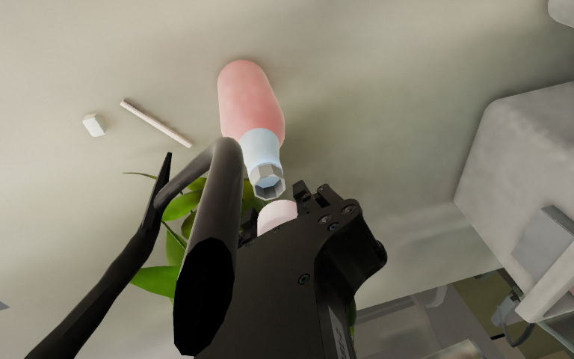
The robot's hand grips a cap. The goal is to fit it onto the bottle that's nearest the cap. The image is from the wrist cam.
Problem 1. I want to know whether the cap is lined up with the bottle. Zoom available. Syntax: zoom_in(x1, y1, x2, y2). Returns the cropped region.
zoom_in(210, 150, 350, 290)
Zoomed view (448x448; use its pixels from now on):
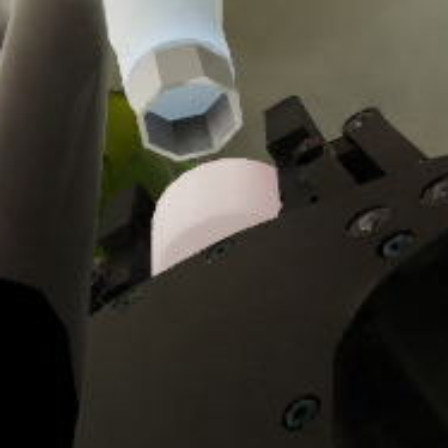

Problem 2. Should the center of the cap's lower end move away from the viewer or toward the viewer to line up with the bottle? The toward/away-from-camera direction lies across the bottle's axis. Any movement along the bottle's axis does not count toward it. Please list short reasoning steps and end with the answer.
Leading end at [231, 226], bottle at [190, 120]
Gap along the axis ≈ 37.3 mm
Pushed straight on, it lands at [197, 101]
Its miss has a component of 16.0 px toward the viewer
Scale that way ≈ 3.39 px/mm
Offset = 16.0 / 3.39 = 4.7 mm
So: away

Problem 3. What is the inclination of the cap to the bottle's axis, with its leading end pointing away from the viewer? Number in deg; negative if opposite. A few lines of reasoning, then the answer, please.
If it were straight, the cap would be seen about 49° from end-on
It's seen about 36° from end-on
Its rear end leans 49 - 36 = 13° toward the viewer, so its leading end points away from the viewer
So: 13

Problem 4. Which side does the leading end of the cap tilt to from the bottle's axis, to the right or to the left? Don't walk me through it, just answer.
right

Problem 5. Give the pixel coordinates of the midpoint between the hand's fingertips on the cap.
[224, 189]

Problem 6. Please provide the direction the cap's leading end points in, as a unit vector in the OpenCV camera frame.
[-0.09, -0.46, 0.89]

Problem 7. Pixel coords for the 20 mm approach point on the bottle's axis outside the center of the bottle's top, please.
[207, 182]

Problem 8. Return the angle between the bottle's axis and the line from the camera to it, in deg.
42°

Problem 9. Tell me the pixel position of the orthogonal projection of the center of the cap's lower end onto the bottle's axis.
[223, 245]
